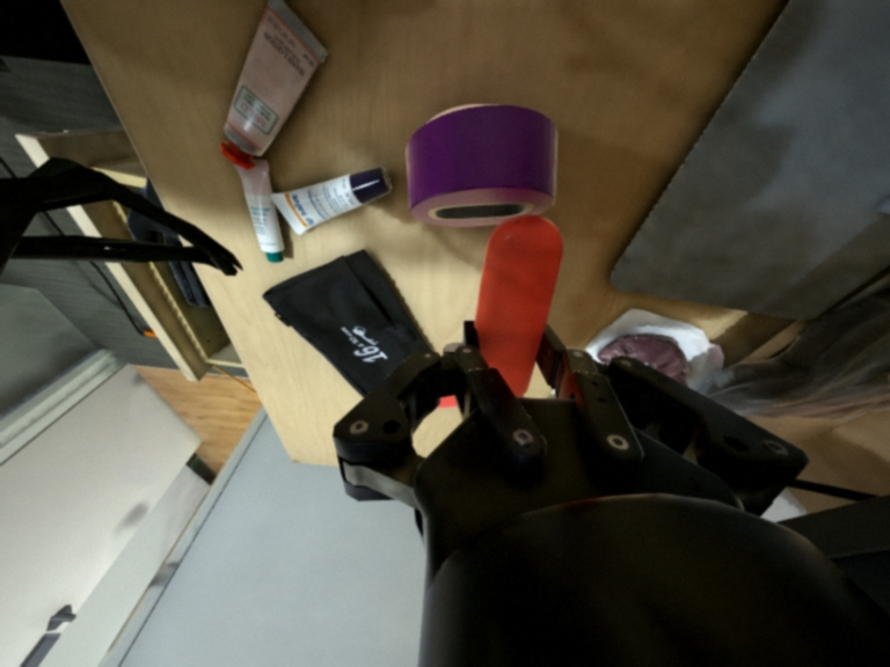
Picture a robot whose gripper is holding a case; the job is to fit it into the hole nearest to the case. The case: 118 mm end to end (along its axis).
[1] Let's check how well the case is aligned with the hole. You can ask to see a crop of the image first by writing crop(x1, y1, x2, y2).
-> crop(390, 180, 850, 640)
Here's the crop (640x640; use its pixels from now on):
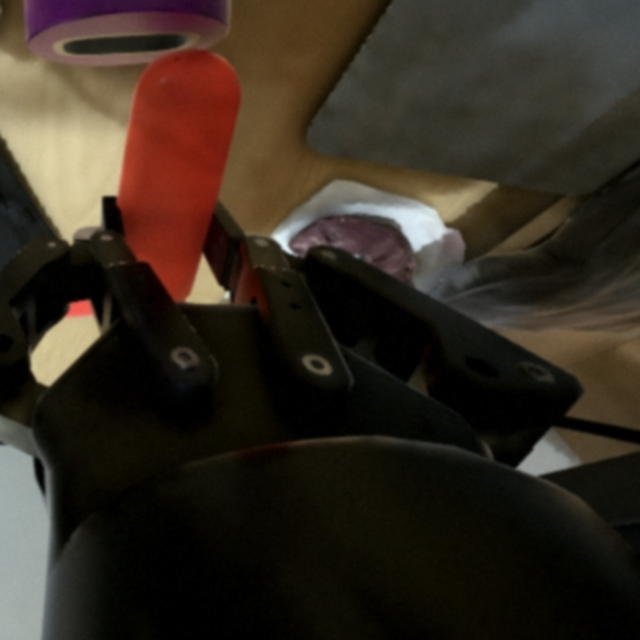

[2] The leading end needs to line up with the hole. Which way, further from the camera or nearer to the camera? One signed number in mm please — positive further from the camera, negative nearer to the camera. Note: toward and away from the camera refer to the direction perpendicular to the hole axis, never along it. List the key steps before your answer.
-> Leading end at (194, 51), hole at (124, 45)
Gap along the axis ≈ 4.3 mm
Pushed straight in, it lands at (195, 36)
Its miss has a component of 1.9 px nearer to the camera
Scale that way ≈ 0.78 px/mm
Offset = 1.9 / 0.78 = 2.4 mm
So: 2.4

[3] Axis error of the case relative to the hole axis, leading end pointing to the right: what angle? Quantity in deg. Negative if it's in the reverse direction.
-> 8

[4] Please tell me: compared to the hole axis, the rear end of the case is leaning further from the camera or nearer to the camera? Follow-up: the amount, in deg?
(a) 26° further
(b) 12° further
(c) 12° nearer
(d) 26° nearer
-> a

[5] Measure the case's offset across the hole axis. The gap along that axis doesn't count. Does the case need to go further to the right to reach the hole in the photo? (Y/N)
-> N
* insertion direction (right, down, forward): [-0.04, -0.98, -0.19]
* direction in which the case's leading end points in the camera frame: [0.01, -0.79, -0.61]
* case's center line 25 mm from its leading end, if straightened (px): (192, 130)
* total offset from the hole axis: 22.8 mm
